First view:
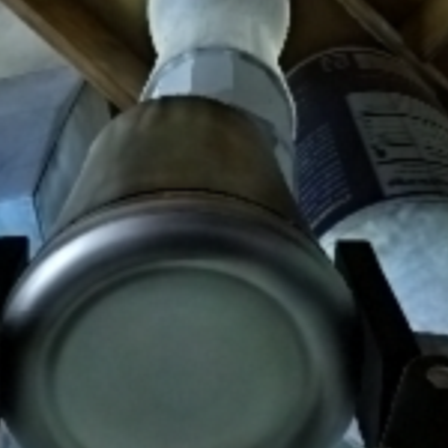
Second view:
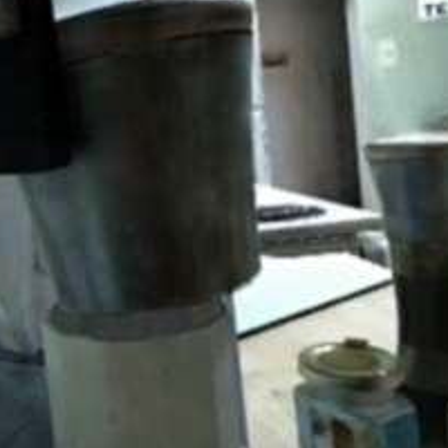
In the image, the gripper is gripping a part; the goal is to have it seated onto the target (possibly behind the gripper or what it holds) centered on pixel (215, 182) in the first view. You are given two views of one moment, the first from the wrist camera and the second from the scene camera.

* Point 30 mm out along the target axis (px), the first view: (213, 251)
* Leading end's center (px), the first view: (181, 183)
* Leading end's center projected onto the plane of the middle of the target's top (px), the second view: (157, 300)
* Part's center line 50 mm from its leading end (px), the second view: (114, 77)
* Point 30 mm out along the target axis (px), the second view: (117, 182)
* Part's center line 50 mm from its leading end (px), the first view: (181, 335)
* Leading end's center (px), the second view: (155, 281)
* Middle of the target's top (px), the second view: (131, 309)
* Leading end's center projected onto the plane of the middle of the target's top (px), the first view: (182, 174)
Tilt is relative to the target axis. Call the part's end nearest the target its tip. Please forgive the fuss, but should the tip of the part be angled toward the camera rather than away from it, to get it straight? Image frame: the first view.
No
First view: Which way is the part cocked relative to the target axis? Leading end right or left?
Left
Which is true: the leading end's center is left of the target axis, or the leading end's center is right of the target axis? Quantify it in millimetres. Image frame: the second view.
Right, 6 mm
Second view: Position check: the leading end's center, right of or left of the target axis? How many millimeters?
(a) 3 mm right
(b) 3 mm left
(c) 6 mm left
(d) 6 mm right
d
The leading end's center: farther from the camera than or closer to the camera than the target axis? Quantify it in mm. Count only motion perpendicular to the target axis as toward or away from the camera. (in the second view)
Farther, 6 mm
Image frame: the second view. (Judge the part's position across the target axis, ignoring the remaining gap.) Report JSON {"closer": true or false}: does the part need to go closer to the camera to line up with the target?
{"closer": true}
